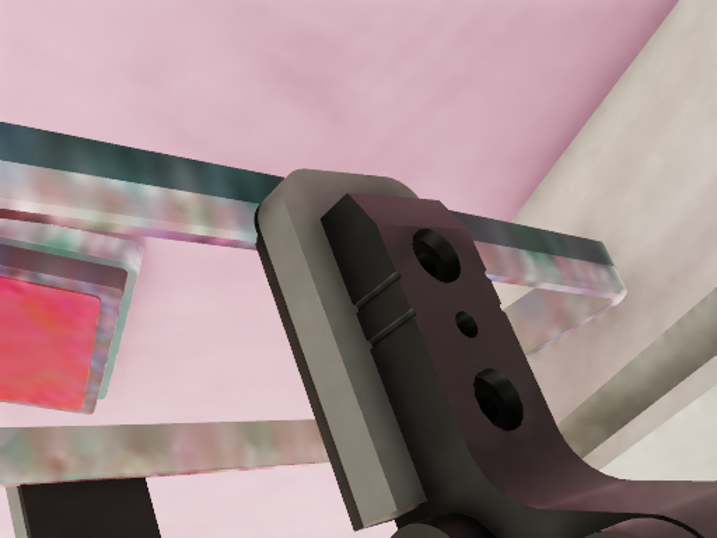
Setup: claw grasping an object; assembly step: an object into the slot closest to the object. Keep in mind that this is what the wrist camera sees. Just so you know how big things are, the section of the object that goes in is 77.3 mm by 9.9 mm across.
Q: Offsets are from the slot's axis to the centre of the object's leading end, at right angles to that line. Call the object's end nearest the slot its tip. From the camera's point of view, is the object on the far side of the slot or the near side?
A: The far side

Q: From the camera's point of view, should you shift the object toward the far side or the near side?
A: The near side

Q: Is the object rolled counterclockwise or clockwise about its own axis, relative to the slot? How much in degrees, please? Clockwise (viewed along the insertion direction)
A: 1° clockwise

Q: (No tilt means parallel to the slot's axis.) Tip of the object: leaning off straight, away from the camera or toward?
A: Away

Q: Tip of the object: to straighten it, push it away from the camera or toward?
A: Toward

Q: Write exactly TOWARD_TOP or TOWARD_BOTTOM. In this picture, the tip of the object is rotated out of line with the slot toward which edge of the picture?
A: TOWARD_TOP

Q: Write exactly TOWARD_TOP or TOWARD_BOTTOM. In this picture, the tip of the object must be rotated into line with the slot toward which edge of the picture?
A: TOWARD_BOTTOM

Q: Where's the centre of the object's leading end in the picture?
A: (464, 368)

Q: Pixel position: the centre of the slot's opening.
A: (605, 411)

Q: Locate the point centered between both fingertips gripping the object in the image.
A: (170, 333)

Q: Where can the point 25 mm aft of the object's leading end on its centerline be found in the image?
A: (368, 363)

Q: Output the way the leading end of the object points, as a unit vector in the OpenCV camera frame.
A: [0.74, 0.11, 0.66]

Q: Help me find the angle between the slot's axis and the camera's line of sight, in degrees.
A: 57

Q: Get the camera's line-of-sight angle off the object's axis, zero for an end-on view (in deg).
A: 41

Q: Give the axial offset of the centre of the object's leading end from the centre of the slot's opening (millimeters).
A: 25.9

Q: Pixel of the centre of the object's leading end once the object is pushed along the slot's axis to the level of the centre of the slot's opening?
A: (581, 392)

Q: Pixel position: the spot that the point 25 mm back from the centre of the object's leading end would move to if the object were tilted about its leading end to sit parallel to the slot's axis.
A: (341, 343)
